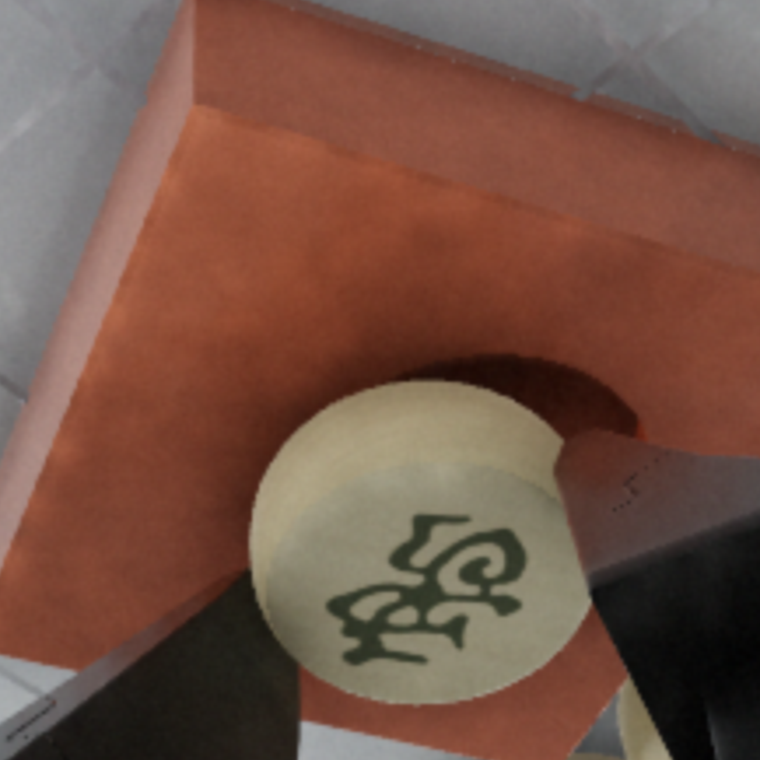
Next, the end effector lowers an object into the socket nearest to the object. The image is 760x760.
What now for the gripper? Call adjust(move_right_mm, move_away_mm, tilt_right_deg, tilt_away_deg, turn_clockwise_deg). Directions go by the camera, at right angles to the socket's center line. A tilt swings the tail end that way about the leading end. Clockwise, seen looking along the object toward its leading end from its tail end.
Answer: adjust(6.9, 0.0, 0, 5, 0)
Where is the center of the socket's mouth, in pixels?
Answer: (480, 483)
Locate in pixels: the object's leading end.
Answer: (418, 505)
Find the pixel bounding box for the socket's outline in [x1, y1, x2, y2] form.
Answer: [309, 354, 651, 598]
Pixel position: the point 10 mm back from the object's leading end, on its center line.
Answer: (426, 567)
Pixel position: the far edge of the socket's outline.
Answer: (494, 596)
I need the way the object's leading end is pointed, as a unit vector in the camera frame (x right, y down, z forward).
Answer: [-0.02, -0.56, 0.83]
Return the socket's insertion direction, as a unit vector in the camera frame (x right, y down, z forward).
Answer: [-0.03, -0.64, 0.77]
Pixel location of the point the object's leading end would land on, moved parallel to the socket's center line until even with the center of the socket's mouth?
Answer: (416, 491)
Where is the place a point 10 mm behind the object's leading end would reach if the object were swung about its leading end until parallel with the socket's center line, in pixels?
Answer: (426, 574)
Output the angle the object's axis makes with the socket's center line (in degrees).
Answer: 5 degrees
